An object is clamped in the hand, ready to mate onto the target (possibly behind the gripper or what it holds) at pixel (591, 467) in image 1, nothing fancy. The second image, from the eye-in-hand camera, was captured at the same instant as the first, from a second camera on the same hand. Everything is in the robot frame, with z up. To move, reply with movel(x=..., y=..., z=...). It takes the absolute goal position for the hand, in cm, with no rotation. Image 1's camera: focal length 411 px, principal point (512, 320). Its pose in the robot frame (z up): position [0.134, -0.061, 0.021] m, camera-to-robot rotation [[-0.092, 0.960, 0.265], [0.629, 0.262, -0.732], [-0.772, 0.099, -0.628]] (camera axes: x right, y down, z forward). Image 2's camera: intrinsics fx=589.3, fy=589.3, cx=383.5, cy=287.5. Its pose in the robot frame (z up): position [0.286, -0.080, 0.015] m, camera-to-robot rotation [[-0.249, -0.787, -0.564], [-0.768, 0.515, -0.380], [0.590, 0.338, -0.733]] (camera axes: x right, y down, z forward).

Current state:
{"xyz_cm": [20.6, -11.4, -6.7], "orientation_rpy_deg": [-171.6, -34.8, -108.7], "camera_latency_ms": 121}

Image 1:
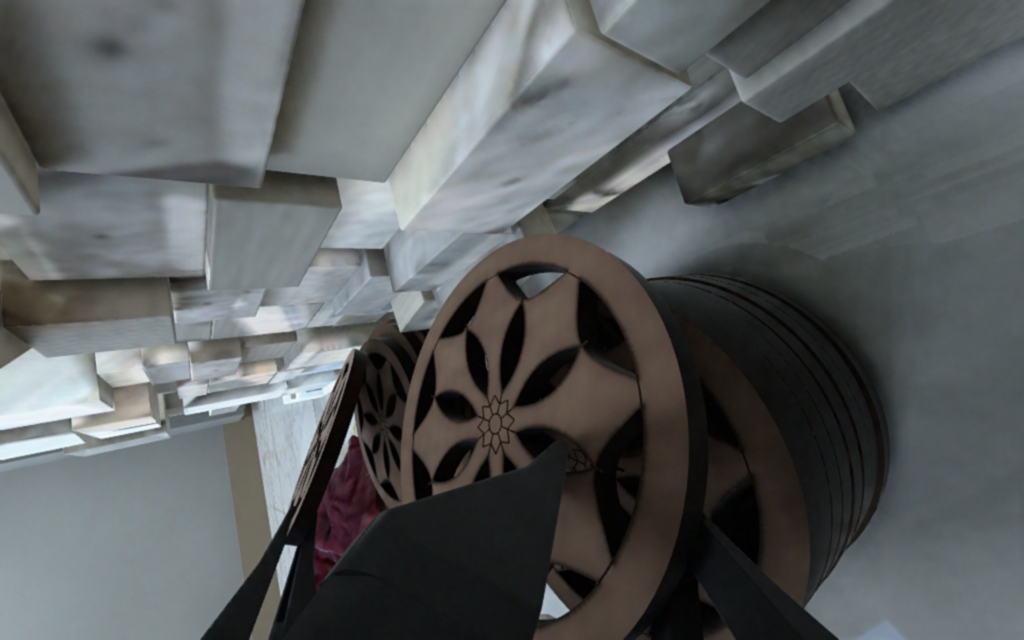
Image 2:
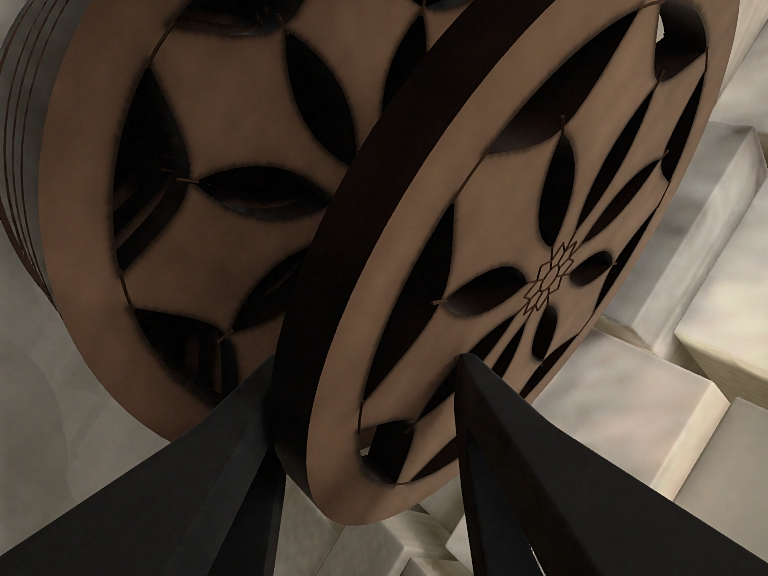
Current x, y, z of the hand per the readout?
[20.6, -11.4, -6.7]

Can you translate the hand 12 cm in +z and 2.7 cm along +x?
movel(x=23.3, y=-11.4, z=5.3)

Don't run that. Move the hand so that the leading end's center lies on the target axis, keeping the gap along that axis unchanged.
movel(x=22.1, y=-9.6, z=-6.7)
